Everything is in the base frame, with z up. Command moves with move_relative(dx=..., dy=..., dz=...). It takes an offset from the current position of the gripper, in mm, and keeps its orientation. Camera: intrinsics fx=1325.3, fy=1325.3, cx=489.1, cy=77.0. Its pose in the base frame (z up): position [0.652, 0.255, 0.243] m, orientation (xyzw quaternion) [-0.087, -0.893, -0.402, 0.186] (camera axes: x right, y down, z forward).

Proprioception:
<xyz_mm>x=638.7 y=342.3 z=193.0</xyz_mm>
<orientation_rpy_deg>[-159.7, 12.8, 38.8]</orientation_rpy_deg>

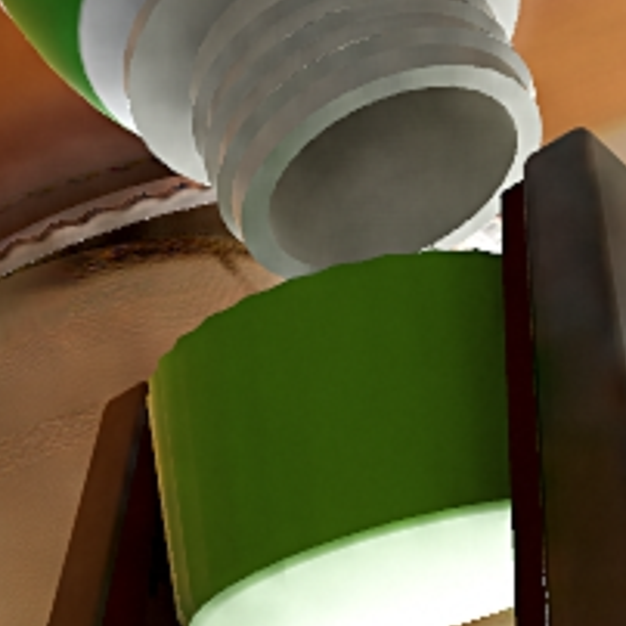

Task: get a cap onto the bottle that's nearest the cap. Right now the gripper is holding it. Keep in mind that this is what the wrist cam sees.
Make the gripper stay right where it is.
move_relative(dx=0.0, dy=0.0, dz=0.0)
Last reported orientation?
[-159.7, 12.8, 38.8]
